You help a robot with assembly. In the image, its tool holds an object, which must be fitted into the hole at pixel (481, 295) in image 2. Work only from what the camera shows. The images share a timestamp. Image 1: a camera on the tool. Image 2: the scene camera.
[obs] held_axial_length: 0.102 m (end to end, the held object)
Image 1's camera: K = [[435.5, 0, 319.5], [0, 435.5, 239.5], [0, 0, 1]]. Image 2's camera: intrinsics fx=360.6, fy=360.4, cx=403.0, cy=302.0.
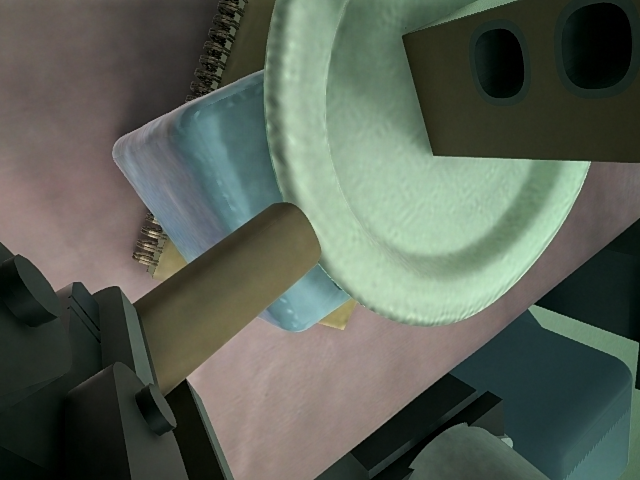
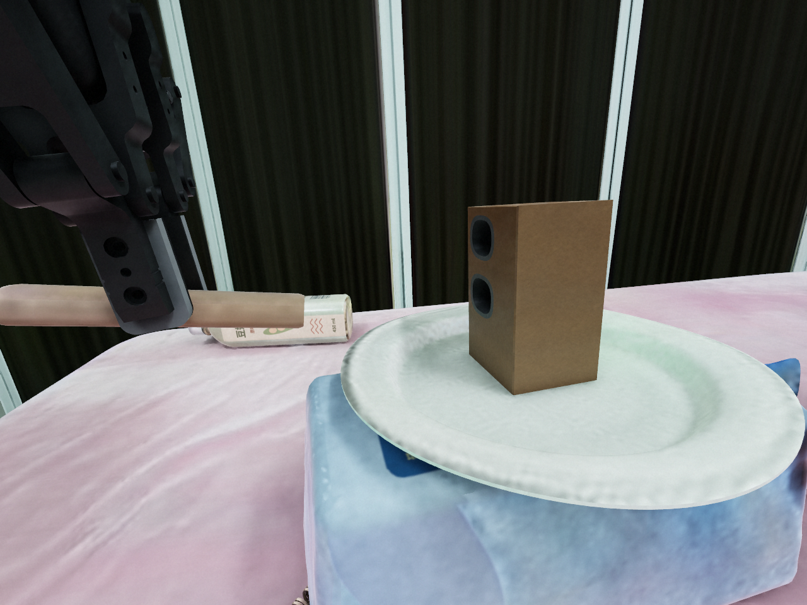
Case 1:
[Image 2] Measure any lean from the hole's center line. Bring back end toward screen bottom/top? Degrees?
Toward screen bottom, 8.0°
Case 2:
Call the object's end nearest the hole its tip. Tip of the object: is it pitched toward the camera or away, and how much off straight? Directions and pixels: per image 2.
Away, 4.6°
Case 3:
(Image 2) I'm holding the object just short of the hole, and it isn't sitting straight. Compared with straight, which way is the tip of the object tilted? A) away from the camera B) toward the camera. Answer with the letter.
A
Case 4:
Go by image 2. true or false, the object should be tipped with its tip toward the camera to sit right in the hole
true
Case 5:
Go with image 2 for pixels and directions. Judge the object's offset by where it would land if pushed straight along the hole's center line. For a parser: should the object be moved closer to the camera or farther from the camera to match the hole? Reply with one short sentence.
It should be moved farther from the camera.
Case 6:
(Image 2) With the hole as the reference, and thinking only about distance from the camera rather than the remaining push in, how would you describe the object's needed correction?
Further from the camera
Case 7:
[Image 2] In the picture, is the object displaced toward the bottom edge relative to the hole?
No
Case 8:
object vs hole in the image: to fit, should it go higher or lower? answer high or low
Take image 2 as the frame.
low
